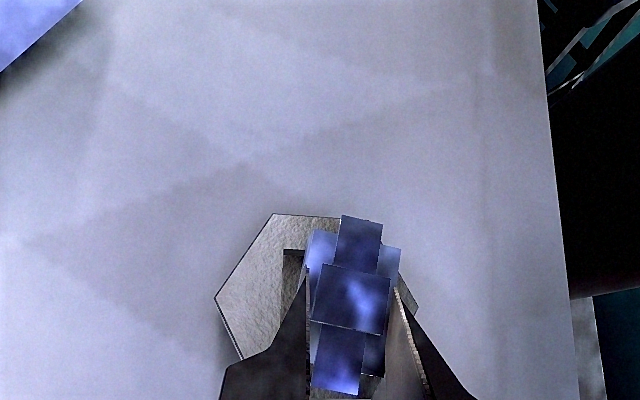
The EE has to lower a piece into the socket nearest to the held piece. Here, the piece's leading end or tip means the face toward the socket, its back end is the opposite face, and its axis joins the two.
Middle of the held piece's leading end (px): [338, 304]
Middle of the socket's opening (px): [319, 302]
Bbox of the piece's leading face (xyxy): [283, 238, 388, 375]
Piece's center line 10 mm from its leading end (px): [349, 300]
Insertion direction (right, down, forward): [-0.16, 0.32, 0.93]
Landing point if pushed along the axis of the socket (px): [323, 313]
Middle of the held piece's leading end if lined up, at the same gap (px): [333, 292]
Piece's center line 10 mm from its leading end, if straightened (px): [348, 298]

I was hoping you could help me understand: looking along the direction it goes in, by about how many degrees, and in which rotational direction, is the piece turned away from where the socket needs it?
9° clockwise

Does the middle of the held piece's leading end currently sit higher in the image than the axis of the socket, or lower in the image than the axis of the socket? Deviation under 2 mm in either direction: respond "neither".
Lower

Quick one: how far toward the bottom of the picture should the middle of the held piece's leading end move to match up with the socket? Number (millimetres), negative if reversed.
-2.7

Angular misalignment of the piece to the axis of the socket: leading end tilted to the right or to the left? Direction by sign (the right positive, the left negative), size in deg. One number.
-1

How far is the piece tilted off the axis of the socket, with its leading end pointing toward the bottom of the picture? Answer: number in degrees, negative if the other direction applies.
-1
